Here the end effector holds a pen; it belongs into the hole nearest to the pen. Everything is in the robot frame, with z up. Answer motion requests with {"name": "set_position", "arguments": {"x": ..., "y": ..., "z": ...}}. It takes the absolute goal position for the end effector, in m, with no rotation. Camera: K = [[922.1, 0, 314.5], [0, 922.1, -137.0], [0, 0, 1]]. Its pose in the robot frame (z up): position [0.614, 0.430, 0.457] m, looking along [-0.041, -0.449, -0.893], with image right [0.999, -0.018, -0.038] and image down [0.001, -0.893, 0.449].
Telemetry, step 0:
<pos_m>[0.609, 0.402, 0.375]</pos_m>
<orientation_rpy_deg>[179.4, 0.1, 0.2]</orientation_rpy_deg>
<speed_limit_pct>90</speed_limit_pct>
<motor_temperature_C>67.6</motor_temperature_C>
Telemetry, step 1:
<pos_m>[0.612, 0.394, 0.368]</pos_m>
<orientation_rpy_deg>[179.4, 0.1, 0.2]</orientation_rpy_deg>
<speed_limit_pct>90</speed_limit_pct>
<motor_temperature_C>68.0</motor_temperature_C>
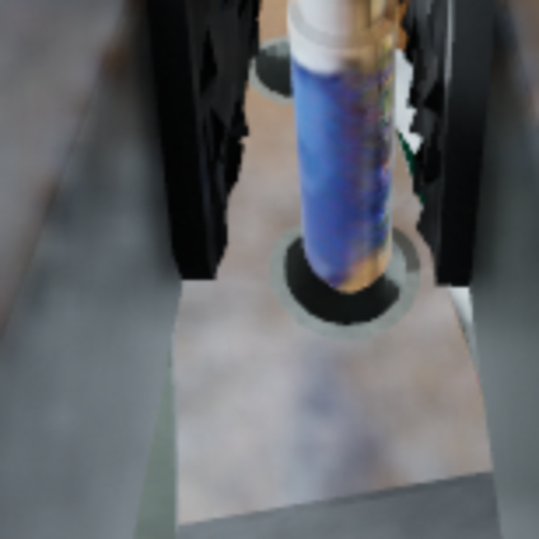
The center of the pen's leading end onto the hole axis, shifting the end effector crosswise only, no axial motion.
{"name": "set_position", "arguments": {"x": 0.611, "y": 0.394, "z": 0.365}}
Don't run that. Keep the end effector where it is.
{"name": "set_position", "arguments": {"x": 0.612, "y": 0.394, "z": 0.368}}
